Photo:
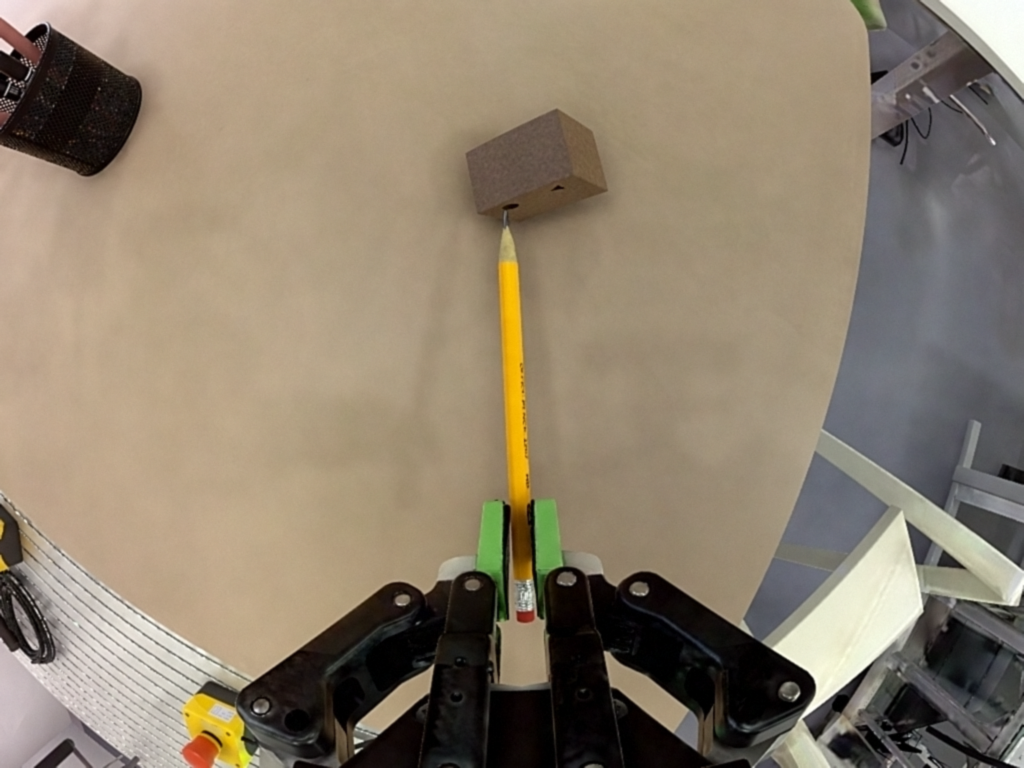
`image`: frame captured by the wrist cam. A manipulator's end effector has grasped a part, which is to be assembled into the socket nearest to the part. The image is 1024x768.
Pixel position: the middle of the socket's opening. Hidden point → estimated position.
x=510, y=206
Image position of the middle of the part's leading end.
x=505, y=209
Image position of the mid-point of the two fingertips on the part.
x=521, y=524
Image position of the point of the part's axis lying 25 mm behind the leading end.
x=508, y=262
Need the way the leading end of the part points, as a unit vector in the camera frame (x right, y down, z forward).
[-0.05, -0.98, 0.18]
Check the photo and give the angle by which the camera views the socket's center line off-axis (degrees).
72
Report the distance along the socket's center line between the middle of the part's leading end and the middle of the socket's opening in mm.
0.9 mm
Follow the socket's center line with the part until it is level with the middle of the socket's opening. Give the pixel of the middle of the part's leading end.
x=504, y=207
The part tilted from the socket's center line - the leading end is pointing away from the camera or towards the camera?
away
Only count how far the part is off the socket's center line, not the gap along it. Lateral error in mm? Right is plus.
-2.4 mm
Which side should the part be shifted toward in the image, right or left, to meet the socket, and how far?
Right, 2.4 mm
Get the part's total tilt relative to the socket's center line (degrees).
16
